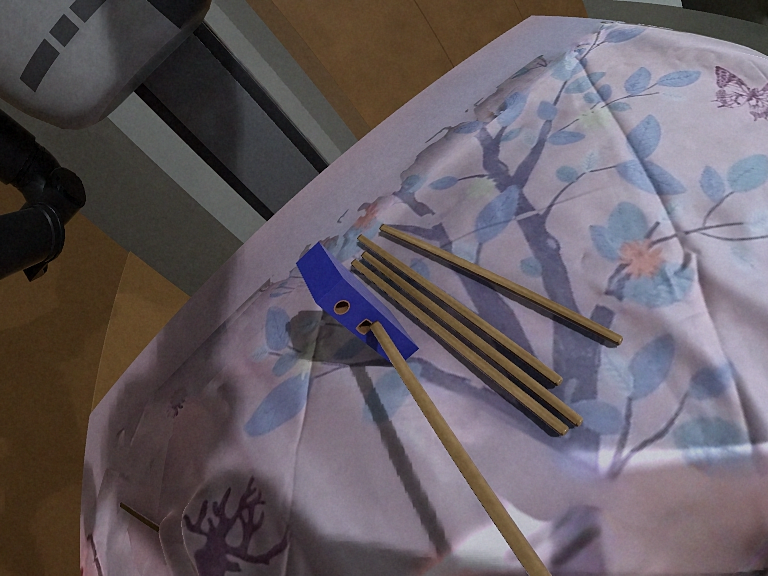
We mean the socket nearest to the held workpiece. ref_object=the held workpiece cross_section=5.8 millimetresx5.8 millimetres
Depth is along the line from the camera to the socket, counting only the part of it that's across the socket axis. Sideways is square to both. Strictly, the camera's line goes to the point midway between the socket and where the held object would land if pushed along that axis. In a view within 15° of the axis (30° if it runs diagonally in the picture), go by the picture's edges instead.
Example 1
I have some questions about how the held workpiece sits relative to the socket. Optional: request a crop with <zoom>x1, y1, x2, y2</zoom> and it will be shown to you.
<zoom>320, 300, 420, 400</zoom>
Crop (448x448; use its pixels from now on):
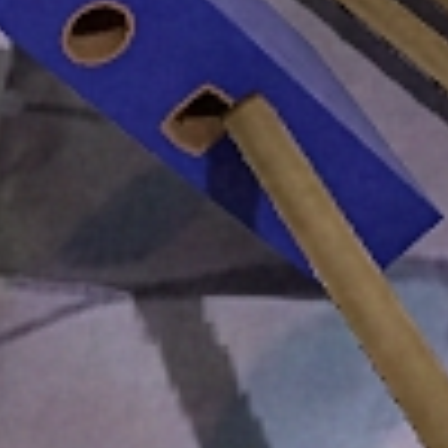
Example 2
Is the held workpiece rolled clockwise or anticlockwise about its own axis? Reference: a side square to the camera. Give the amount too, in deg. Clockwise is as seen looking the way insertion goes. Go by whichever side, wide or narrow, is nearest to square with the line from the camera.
Hard to tell from this view: somewhere between 5° clockwise and 25° anticlockwise. I'd look again from closer, or from another side.
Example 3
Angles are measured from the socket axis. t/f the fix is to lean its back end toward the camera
false
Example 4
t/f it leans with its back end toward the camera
true
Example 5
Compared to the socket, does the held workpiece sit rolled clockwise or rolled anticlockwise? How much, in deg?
Hard to tell from this view: probably between 23° clockwise and 7° anticlockwise. I'd look again from closer, or from another side.
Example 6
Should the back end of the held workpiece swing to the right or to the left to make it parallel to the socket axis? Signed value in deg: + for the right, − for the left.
1
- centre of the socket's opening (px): (202, 120)
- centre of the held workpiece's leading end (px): (246, 112)
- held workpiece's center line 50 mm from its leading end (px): (423, 390)
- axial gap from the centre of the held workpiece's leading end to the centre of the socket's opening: 2.6 mm
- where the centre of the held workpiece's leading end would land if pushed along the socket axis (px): (237, 99)
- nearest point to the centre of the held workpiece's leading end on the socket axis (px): (210, 133)
